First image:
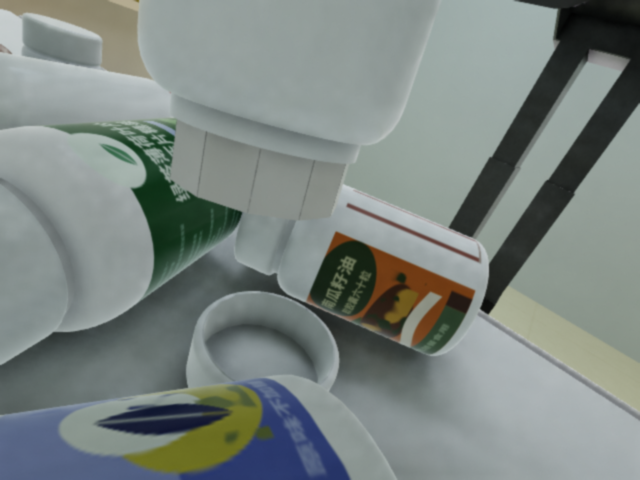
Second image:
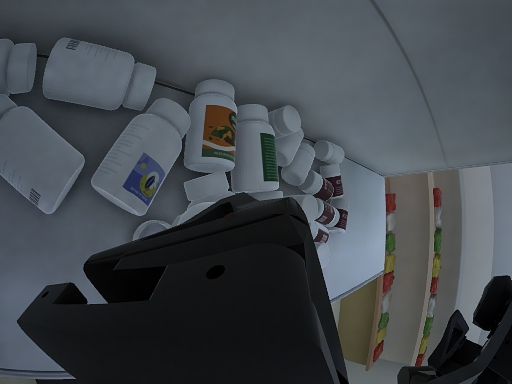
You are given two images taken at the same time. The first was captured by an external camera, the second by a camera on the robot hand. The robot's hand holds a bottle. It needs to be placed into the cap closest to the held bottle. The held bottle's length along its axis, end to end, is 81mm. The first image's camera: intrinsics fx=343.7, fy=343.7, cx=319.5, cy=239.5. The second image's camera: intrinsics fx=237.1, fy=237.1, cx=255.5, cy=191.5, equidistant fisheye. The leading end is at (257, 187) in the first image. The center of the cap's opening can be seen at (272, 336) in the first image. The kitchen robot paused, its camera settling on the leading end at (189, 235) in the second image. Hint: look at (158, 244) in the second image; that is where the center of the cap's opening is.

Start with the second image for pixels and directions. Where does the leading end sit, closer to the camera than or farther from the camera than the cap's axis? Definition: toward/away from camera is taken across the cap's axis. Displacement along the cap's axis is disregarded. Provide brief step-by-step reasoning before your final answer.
The second image: leading end at (189, 235), cap at (158, 244)
The first image: leading end at (257, 187), cap at (272, 336)
Let g be the gap along the axis, d the offset away from the second image's camera, and s the offset downward in the second image
s ≈ -12.8 mm
In the second image it looks 19.1 mm out along the axis: 0.33 g + 0.94 d + 0.09 s = 19.1
In the first image it looks 26.5 mm out along the axis: 0.74 g + 0.47 d + 0.49 s = 26.5
Solving: g = 39.4 mm, d = 7.7 mm
Answer: farther

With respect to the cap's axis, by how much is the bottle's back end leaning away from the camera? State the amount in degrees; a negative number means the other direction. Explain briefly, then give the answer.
If it were straight, the bottle would be seen about 26° from end-on
It's seen about 33° from end-on
Its back end leans 33 - 26 = 7° farther from the camera, so its leading end points closer to the camera
Answer: 7
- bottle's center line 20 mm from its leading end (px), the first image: (278, 86)
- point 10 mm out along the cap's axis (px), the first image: (283, 308)
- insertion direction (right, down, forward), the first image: [-0.34, 0.84, 0.43]
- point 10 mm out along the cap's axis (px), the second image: (162, 245)
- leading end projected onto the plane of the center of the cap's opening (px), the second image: (169, 231)
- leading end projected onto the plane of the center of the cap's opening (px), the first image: (216, 327)
